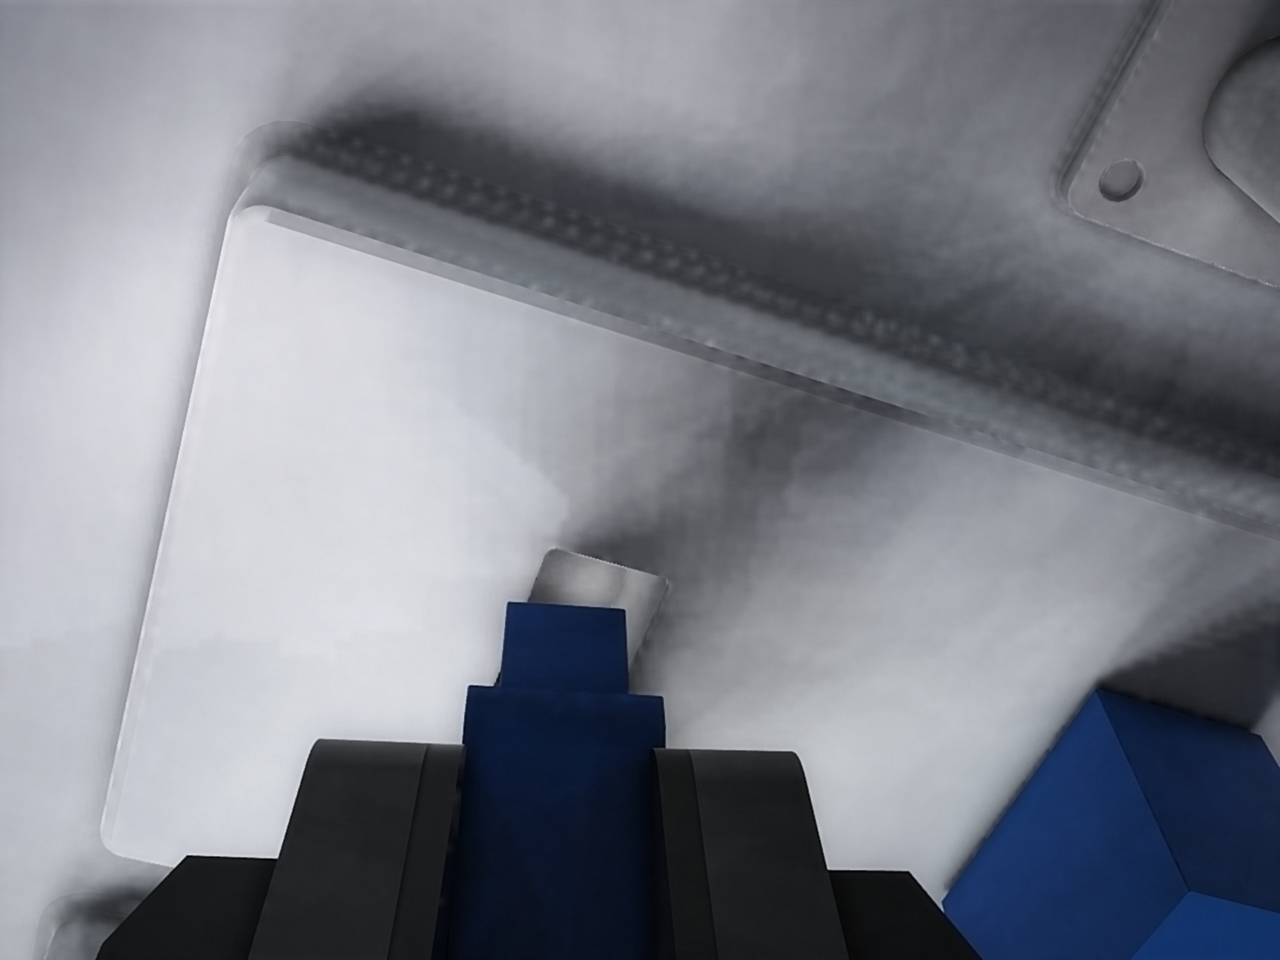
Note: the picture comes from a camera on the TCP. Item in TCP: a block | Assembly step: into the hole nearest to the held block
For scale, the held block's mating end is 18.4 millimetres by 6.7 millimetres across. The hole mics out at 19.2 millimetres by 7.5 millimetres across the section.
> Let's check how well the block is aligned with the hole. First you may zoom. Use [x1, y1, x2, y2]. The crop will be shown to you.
[230, 290, 900, 960]
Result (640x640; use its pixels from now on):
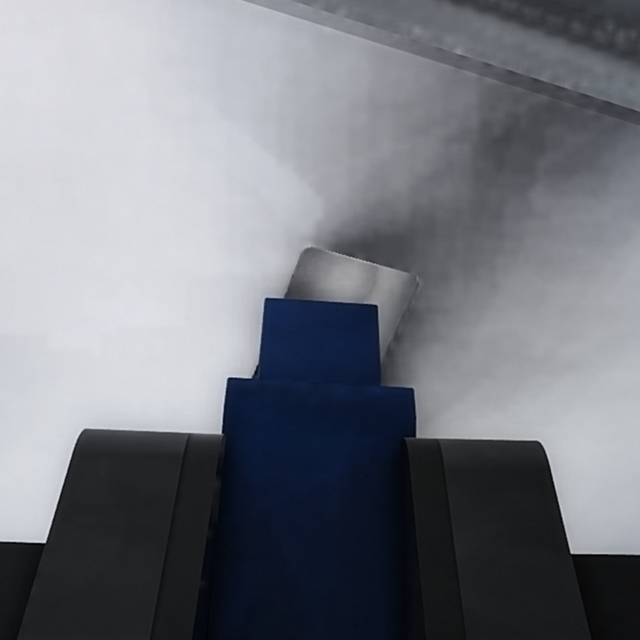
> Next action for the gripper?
Tilt the block's rear end 4° away from the camera, pivoting on its leading end. Turn it 13° clockwise, as seen from its rear end. Then guide it straight in.
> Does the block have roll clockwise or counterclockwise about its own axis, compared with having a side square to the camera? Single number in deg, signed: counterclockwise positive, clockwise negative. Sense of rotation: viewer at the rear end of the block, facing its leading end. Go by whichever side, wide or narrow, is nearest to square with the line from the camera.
-3
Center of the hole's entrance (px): (312, 377)
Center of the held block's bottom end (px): (310, 423)
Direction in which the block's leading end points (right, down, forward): [-0.04, -0.49, 0.87]
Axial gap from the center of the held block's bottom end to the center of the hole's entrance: 3.9 mm
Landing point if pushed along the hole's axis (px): (312, 380)
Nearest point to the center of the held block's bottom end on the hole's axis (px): (310, 419)
